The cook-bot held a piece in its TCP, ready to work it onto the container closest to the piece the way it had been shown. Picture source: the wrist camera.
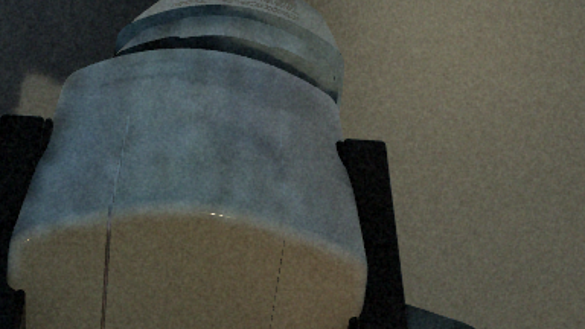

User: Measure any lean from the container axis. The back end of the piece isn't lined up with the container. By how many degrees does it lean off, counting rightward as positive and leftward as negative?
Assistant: +3°

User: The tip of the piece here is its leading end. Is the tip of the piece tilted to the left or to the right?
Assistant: The tip is tilted to the left.

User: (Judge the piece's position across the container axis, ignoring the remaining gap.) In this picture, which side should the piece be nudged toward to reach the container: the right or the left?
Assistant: It should be nudged toward the right.

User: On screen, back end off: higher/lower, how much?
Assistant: Lower, 16°

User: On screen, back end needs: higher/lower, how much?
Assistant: Higher, 16°

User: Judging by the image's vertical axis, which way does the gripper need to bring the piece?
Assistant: Up

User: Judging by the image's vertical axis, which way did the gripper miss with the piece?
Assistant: Down

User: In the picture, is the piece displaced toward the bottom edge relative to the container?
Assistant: Yes
